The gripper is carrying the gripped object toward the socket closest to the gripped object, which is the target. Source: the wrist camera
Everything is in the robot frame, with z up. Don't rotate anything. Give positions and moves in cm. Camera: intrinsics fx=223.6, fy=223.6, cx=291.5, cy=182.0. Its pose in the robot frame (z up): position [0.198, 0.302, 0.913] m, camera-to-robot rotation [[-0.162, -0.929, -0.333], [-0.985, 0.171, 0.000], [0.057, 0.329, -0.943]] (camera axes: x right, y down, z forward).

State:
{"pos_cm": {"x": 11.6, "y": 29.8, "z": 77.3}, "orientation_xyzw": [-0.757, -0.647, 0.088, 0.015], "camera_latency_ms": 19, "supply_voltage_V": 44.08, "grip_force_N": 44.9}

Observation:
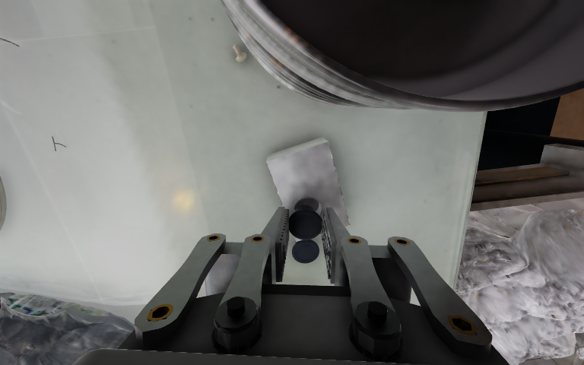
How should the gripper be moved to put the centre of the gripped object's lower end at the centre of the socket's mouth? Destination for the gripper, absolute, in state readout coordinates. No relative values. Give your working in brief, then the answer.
Now at {"x": 11.6, "y": 29.8, "z": 77.3}
Move by {"x": 0.2, "y": -0.3, "z": -0.3}
x: 11.6 + 0.2 = 11.8
y: 29.8 - 0.3 = 29.5
z: 77.3 - 0.3 = 77.0
=> {"x": 11.8, "y": 29.5, "z": 77.0}
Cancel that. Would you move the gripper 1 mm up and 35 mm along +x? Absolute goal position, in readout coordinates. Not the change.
{"x": 15.1, "y": 29.8, "z": 77.4}
